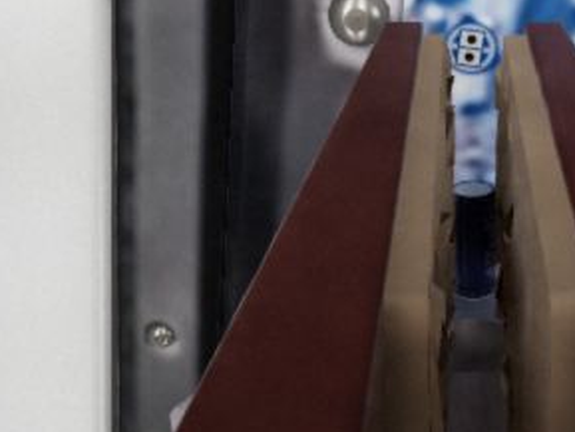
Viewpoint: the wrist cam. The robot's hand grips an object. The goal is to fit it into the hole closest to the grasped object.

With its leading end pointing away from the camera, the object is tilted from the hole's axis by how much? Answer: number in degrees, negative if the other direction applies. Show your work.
Leading end at [473, 289]
10 mm back along its center line: [473, 197]
If it were straight, that would be at [474, 199]
The difference has a component of 1.4 px away from the camera
At about 4.45 px/mm, that's 1.4 / 4.45 = 0.3 mm
Its back end leans asin(0.3 / 10) = 2° that way, so its leading end points toward the camera
So: -2

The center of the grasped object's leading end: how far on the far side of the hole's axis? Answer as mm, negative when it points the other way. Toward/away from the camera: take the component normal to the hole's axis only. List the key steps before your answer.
Leading end at [473, 289], hole at [471, 344]
Gap along the axis ≈ 3.4 mm
Pushed straight in, it lands at [473, 318]
Its miss has a component of 25.7 px away from the camera
Scale that way ≈ 6.03 px/mm
Offset = 25.7 / 6.03 = 4.3 mm
So: 4.3

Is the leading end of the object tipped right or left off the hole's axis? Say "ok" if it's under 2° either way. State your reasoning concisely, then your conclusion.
Leading end at [473, 289]
10 mm back along its center line: [473, 197]
If it were straight, that would be at [474, 199]
The difference has a component of 1.6 px left
At about 10.33 px/mm, that's 1.6 / 10.33 = 0.2 mm
Its back end leans asin(0.2 / 10) = 1° that way, so its leading end points right
So: ok

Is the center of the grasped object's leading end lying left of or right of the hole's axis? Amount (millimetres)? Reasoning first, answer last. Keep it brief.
Leading end at [473, 289], hole at [471, 344]
Gap along the axis ≈ 3.4 mm
Pushed straight in, it lands at [473, 318]
Its miss has a component of 1.5 px right
Scale that way ≈ 10.05 px/mm
Offset = 1.5 / 10.05 = 0.1 mm
So: right, 0.1 mm

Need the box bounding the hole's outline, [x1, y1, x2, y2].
[426, 318, 516, 374]

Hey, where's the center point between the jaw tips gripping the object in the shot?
[473, 141]

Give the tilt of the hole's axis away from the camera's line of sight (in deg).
54°

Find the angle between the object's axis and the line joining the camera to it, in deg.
60°

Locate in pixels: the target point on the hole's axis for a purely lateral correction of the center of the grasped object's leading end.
[471, 313]
